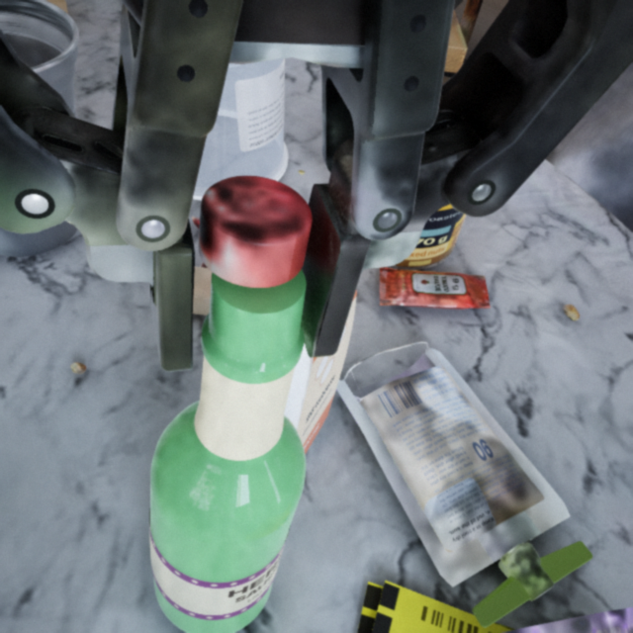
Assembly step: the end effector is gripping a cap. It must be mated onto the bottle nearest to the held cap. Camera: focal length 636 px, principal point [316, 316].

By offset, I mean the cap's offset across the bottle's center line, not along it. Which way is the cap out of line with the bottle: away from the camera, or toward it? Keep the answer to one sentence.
It is out of line away from the camera.
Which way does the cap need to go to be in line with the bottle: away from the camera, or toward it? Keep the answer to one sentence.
It needs to go toward the camera.
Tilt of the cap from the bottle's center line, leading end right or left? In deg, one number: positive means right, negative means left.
-4
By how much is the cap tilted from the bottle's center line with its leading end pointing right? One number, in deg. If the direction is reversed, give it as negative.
-4
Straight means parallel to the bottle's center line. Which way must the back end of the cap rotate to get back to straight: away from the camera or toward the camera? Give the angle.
Toward the camera, 2°
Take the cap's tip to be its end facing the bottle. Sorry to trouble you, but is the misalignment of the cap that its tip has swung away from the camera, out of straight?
No
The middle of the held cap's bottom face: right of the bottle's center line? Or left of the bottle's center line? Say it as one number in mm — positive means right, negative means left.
-2
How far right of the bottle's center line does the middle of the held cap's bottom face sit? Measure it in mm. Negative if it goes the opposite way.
-2
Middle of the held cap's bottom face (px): [251, 251]
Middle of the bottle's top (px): [259, 278]
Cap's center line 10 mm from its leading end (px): [257, 216]
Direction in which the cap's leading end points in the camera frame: [-0.19, 0.69, 0.70]
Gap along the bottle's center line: 1 mm
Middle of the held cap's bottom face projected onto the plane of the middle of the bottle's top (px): [251, 254]
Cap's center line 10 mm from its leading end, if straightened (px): [254, 217]
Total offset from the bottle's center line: 8 mm
